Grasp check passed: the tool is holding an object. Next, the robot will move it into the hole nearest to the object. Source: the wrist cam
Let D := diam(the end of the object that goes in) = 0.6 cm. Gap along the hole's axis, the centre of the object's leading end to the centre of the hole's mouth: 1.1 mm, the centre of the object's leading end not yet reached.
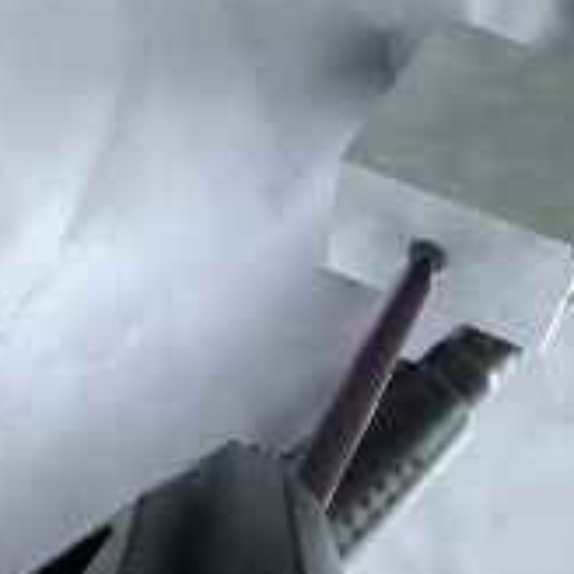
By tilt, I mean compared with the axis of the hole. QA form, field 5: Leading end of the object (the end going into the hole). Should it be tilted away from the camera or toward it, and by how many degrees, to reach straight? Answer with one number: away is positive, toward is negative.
3°
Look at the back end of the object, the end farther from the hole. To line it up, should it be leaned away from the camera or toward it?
Toward it
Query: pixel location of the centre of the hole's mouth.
(426, 256)
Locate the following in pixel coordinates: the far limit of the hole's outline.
(419, 269)
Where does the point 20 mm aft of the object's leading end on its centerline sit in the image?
(372, 361)
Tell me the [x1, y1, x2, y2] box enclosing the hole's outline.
[406, 239, 447, 272]
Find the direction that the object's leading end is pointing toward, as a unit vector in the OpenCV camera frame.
[0.39, -0.68, 0.62]
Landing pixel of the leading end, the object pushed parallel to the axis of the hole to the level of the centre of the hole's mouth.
(426, 256)
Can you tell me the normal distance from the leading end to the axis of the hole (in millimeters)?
0.2
